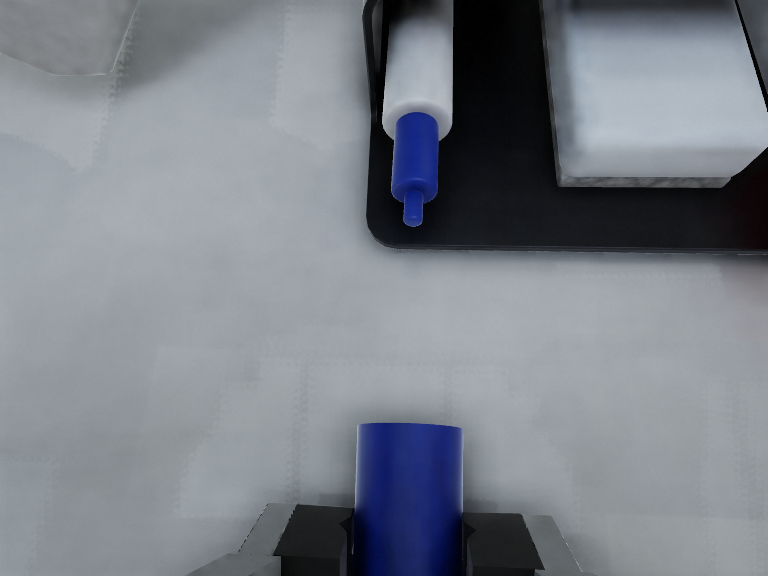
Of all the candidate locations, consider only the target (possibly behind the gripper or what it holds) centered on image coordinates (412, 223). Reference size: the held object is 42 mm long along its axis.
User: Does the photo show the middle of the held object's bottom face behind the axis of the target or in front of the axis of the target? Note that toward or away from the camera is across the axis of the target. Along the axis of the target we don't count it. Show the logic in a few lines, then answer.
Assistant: Leading end at [410, 427], target at [412, 223]
Gap along the axis ≈ 46.0 mm
Pushed straight on, it lands at [414, 205]
Its miss has a component of 18.0 px toward the viewer
Scale that way ≈ 2.26 px/mm
Offset = 18.0 / 2.26 = 8.0 mm
Answer: in front
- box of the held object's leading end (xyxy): [357, 422, 463, 432]
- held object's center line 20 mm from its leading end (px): [407, 552]
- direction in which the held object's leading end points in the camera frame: [0.04, -0.94, 0.35]
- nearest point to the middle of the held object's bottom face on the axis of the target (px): [407, 431]
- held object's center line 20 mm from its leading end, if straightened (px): [407, 552]
